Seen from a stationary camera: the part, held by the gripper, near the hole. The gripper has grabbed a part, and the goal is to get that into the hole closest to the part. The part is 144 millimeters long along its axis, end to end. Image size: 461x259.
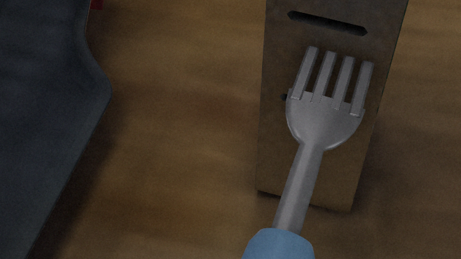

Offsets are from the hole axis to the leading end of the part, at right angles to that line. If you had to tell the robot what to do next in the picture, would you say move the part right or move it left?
I'd say move it left.
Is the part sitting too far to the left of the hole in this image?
No
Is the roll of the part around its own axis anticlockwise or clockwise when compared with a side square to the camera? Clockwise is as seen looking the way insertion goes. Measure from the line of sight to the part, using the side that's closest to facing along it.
anticlockwise
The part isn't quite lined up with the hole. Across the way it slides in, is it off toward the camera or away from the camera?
away
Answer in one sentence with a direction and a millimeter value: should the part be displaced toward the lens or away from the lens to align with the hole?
It should be displaced 8.2 mm toward the lens.
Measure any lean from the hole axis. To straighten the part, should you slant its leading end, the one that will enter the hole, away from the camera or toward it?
toward
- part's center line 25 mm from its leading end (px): (319, 125)
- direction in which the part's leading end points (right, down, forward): [0.26, -0.67, 0.70]
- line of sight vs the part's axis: 42°
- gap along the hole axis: 1.4 mm
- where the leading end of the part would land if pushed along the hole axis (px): (342, 51)
